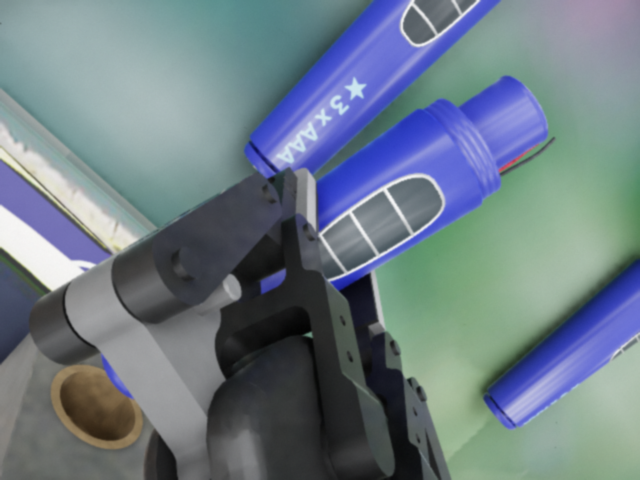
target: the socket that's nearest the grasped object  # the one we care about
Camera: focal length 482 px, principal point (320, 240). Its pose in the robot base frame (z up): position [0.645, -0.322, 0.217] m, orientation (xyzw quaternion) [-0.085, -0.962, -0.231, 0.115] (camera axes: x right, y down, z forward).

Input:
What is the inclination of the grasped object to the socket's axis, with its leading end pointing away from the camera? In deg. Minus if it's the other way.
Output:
-0.9
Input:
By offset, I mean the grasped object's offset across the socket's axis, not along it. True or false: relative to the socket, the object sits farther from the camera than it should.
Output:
False
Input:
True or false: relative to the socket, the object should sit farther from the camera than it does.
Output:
True
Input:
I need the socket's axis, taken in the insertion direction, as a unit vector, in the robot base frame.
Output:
[0.80, 0.61, 0.00]
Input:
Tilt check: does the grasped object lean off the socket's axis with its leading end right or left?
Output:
Left
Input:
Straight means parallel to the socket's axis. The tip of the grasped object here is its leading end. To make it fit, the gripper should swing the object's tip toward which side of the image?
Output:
Right
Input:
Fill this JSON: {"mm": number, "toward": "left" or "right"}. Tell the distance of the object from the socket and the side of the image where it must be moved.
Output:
{"mm": 2.1, "toward": "right"}
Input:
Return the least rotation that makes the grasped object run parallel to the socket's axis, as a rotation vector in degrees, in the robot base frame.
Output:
[2, -3, 12]
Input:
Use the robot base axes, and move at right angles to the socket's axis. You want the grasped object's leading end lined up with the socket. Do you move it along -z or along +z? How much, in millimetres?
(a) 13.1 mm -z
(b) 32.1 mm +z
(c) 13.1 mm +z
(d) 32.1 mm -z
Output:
a
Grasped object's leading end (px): (126, 368)
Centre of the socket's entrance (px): (99, 404)
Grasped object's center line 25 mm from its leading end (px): (180, 333)
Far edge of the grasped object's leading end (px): (140, 354)
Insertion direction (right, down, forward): [-0.70, 0.71, 0.14]
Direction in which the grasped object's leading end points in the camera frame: [-0.83, 0.55, 0.10]
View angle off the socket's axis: 52.9°
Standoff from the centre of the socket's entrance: 30.1 mm
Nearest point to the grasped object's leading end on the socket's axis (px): (146, 356)
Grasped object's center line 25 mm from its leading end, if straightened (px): (170, 323)
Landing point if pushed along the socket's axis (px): (76, 420)
